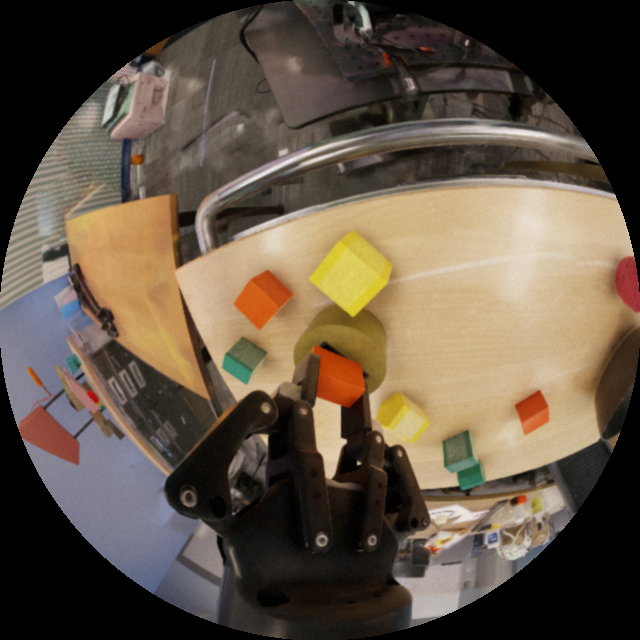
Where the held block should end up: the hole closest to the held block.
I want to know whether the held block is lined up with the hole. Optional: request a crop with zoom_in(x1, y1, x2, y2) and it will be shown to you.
zoom_in(260, 290, 390, 420)
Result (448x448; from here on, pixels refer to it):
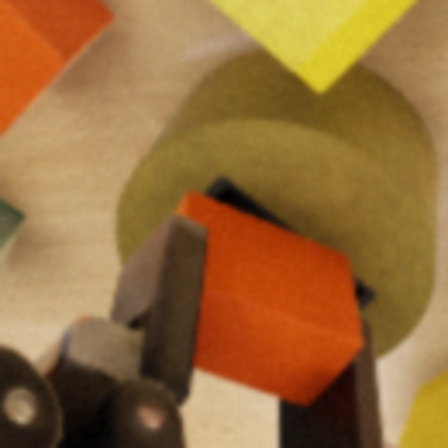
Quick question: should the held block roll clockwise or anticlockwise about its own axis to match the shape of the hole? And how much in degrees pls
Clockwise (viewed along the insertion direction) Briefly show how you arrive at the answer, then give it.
Across its leading end, its midline runs from (169, 219) to (326, 282)
Matched to the hole, that would run from (176, 209) to (319, 290)
So it's rolled about 9° anticlockwise
Answer: Clockwise, 9 degrees
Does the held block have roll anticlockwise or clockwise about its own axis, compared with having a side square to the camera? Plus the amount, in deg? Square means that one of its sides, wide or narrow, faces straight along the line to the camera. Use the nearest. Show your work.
Across its leading end, its midline runs from (169, 219) to (326, 282)
Square to the camera, that would run from (161, 250) to (339, 253)
So it's rolled about 27° clockwise
Answer: Clockwise, 27 degrees
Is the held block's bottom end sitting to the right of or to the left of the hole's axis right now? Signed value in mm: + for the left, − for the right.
4.7
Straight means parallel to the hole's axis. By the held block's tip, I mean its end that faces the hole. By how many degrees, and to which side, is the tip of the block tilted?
13° to the left
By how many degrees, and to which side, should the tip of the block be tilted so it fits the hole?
13° to the right
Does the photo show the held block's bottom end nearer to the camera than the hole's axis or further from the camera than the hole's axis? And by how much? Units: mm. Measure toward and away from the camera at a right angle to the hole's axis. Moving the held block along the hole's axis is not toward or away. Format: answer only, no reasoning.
Nearer, 6.1 mm
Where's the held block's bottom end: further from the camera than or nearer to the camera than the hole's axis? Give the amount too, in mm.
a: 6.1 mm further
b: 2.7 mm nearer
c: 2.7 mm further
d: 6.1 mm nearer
d
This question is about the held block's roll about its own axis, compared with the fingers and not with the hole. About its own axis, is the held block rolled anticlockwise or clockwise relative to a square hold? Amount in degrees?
Anticlockwise, 9 degrees
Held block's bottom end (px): (250, 252)
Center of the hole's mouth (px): (269, 267)
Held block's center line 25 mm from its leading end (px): (248, 342)
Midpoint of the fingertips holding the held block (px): (246, 290)
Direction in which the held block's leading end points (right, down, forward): [0.06, -0.50, 0.86]
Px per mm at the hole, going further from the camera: 3.5
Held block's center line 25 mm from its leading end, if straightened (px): (218, 334)
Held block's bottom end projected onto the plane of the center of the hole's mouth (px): (255, 239)
